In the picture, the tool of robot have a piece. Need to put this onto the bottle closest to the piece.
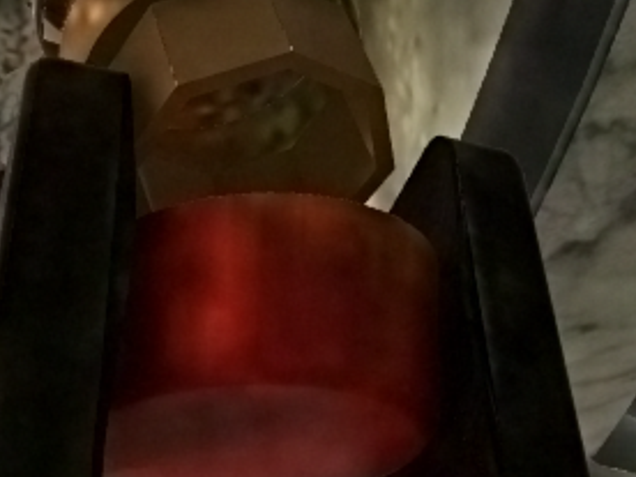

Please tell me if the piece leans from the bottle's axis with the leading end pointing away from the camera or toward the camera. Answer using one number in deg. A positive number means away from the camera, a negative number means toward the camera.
-11
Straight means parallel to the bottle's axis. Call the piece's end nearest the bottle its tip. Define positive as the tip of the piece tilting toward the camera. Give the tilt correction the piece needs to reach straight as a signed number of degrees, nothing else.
-11
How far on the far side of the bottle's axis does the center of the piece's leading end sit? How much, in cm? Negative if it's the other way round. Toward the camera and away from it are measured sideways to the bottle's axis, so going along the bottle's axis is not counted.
0.54
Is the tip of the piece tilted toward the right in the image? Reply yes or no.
yes
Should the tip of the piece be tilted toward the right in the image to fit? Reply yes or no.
no
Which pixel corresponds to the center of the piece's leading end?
(259, 277)
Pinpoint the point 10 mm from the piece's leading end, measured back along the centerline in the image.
(260, 404)
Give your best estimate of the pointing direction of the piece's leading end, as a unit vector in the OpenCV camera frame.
[-0.03, -0.85, 0.52]
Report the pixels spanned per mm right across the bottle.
13.7
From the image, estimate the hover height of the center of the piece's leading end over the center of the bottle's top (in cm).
0.51 cm
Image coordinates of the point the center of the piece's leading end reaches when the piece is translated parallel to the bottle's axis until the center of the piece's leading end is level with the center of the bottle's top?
(243, 229)
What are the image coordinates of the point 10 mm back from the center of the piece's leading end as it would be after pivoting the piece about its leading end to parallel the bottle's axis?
(294, 382)
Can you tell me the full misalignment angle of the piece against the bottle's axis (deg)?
19 degrees
